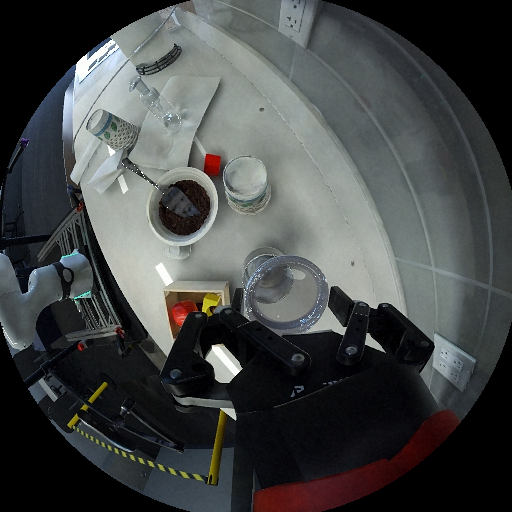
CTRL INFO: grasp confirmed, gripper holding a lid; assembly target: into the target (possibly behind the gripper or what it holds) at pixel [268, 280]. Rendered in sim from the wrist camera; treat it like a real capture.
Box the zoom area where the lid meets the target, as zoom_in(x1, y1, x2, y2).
zoom_in(190, 170, 360, 340)
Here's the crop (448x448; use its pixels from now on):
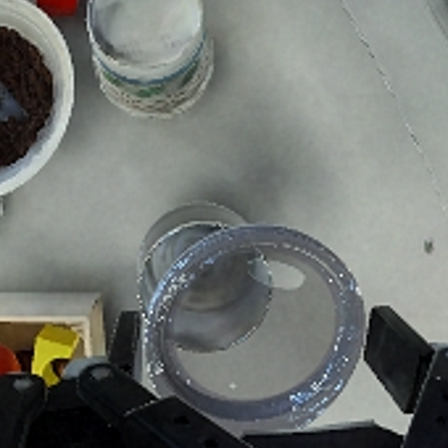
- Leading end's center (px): (251, 322)
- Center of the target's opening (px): (205, 290)
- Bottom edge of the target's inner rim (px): (204, 350)
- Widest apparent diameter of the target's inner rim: 130 px
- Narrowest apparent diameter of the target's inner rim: 123 px
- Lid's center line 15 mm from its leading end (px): (259, 341)
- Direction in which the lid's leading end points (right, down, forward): [-0.02, -0.25, 0.97]
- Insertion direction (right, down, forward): [0.01, -0.14, 0.99]
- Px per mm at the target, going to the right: 1.7
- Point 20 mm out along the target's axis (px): (208, 300)
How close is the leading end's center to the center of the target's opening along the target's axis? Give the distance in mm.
Hard to tell from this far: about 81 to 110 mm. A closer look would settle it.
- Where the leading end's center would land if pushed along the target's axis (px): (224, 260)
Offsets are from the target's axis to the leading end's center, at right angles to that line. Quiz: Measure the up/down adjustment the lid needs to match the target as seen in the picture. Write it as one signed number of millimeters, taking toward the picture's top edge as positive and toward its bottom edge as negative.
-18.0 mm
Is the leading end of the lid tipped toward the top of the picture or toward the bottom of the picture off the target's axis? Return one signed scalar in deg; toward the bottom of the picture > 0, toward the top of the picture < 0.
-6
